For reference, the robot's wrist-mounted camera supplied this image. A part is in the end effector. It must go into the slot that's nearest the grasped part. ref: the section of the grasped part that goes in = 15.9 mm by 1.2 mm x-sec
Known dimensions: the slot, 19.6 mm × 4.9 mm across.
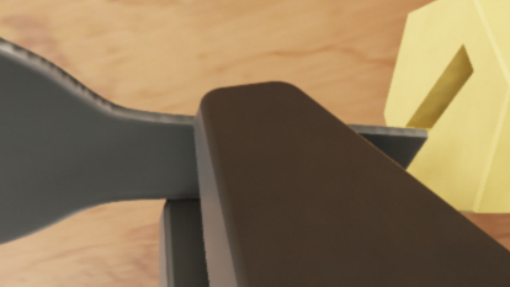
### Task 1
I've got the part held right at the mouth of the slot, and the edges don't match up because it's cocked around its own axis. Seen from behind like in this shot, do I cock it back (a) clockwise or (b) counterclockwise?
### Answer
b
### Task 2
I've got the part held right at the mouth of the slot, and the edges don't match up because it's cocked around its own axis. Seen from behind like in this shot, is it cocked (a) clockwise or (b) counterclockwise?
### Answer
a
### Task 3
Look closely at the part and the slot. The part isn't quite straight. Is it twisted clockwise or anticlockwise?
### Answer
clockwise
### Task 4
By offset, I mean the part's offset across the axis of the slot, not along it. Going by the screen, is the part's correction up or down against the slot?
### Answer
The correction is up on the screen.
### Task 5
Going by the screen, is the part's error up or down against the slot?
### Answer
The error is down on the screen.
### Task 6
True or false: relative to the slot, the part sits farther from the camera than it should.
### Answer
False
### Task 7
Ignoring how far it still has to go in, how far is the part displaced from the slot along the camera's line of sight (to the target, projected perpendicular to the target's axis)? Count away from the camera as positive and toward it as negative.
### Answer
-2.2 mm
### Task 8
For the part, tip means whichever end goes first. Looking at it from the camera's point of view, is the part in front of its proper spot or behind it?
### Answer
front
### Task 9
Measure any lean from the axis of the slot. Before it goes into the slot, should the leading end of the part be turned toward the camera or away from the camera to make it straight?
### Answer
away
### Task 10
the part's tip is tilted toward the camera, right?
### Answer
yes
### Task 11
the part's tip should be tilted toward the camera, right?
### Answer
no
